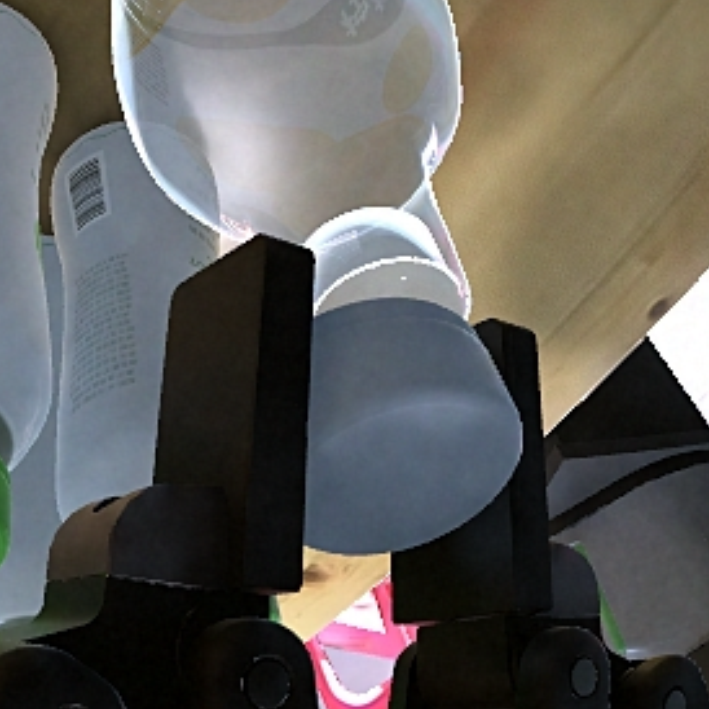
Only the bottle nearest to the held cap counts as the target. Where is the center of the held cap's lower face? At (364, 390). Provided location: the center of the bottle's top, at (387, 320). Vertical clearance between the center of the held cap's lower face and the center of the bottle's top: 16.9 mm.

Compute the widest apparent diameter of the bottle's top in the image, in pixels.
178 px
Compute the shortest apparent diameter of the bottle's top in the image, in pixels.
120 px
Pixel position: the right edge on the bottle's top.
(471, 288)
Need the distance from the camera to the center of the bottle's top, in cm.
13.6 cm
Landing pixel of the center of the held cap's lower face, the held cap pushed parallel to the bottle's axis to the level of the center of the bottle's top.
(331, 298)
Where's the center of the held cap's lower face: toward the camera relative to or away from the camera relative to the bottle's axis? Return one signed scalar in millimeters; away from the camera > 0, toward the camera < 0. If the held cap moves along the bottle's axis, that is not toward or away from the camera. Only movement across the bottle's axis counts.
-7.8
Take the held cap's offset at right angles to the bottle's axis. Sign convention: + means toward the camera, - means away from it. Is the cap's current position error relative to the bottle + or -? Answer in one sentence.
The error is +.
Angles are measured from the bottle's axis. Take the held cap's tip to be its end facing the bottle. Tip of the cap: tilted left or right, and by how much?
Left by 2°
